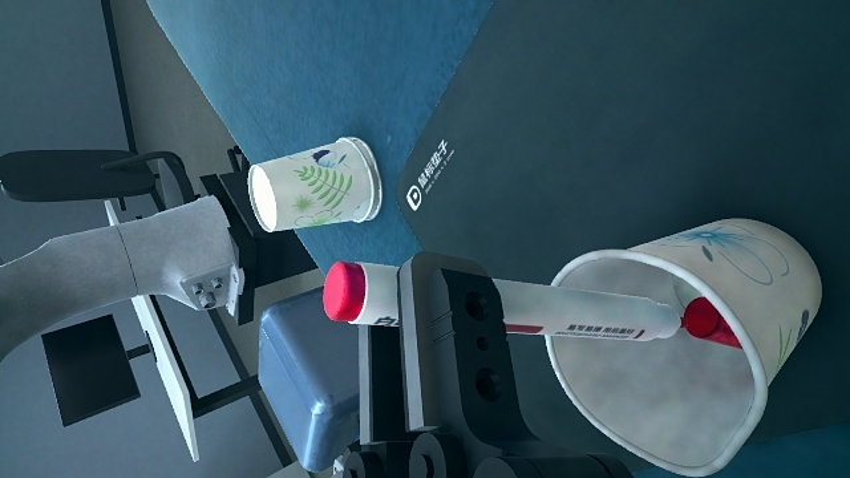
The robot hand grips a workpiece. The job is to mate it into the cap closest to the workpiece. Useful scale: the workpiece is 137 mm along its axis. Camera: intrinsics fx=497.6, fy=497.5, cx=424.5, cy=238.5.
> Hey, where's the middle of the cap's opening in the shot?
(701, 317)
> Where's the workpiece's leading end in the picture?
(684, 322)
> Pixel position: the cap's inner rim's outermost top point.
(705, 299)
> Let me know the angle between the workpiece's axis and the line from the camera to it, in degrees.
30.2 degrees
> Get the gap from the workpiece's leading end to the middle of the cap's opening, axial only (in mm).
7.3 mm
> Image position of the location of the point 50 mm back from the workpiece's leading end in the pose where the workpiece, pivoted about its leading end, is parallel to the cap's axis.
(573, 294)
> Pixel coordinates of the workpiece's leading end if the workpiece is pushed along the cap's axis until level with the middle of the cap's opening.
(698, 326)
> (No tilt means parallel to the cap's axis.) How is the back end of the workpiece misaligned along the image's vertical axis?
Tilted down
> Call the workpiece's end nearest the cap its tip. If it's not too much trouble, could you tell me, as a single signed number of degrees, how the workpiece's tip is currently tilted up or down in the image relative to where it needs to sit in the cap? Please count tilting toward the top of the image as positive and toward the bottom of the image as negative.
+5.1°
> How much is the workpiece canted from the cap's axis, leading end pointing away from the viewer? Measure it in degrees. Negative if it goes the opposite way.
+11.8
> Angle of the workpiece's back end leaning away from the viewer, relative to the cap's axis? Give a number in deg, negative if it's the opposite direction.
-11.8
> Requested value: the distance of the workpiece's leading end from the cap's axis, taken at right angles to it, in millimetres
3.6 mm
